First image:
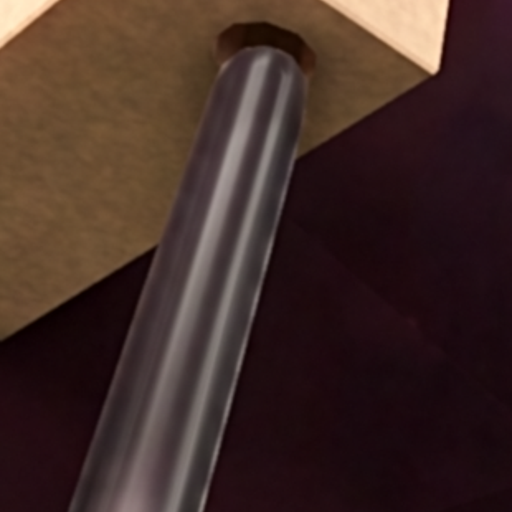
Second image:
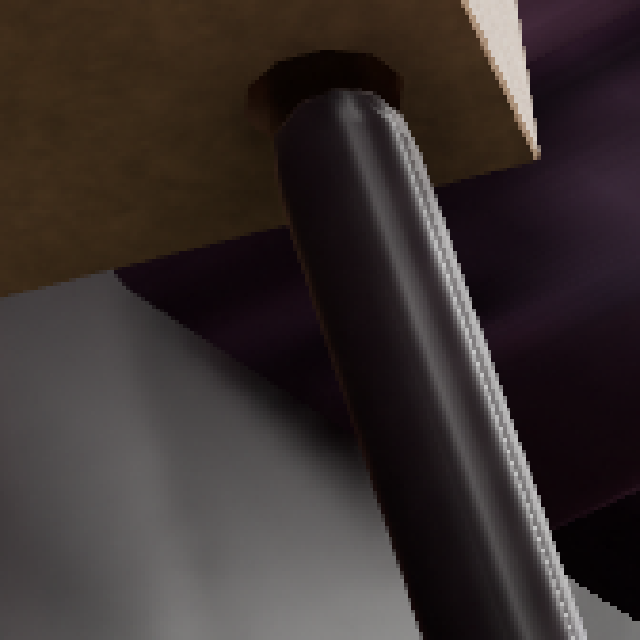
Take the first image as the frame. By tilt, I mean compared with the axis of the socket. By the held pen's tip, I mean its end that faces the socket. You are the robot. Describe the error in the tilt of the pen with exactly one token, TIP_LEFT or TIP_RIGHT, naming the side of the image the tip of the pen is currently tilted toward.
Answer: TIP_RIGHT
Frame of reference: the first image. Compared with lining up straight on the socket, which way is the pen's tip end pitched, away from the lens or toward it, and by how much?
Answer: Away from the lens, 12.1°
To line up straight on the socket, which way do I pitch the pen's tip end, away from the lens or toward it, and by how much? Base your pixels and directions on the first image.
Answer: Toward the lens, 12.1°
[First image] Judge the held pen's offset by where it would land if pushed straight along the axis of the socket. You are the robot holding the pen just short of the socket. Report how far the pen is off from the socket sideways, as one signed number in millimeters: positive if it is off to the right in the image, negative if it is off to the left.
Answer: +0.6 mm
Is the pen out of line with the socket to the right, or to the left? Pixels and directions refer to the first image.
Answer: right
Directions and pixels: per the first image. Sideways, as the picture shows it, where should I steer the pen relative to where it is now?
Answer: Further left
